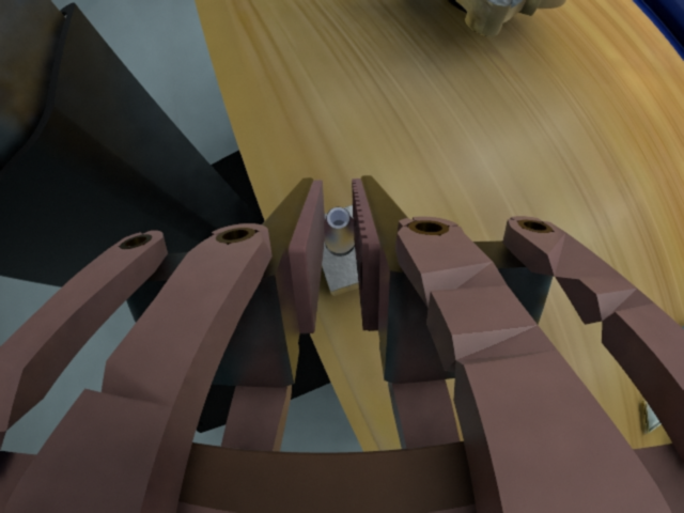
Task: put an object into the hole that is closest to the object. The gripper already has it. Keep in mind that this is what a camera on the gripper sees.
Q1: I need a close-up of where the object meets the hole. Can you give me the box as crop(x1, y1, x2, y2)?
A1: crop(290, 190, 400, 300)
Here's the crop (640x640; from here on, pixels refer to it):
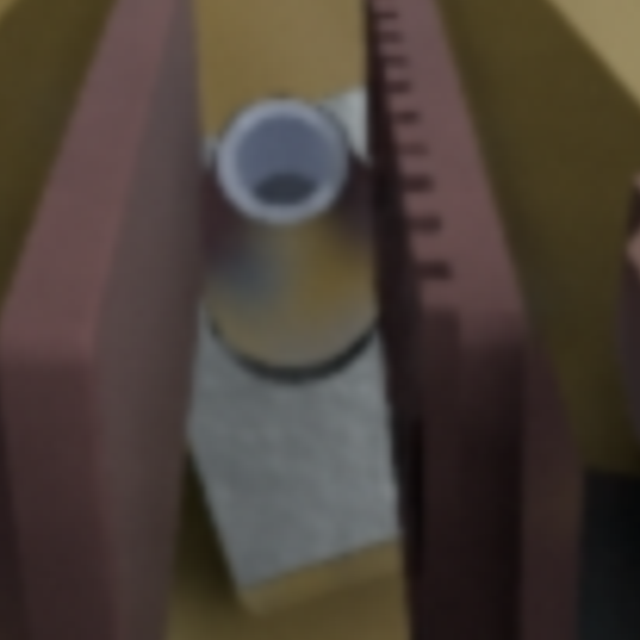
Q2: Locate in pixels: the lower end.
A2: [293, 279]
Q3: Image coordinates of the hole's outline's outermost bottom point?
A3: [293, 384]
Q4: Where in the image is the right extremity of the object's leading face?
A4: [384, 279]
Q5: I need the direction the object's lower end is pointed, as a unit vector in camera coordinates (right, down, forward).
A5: [0.02, 0.19, 0.98]
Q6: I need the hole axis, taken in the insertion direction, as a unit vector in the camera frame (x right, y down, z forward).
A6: [0.03, 0.19, 0.98]
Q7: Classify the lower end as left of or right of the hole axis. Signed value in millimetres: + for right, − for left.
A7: +0.8
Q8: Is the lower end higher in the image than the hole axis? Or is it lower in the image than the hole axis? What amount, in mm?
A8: Lower, 3.9 mm
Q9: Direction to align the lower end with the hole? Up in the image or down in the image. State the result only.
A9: Up
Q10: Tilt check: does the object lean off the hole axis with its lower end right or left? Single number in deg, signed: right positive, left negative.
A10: -1
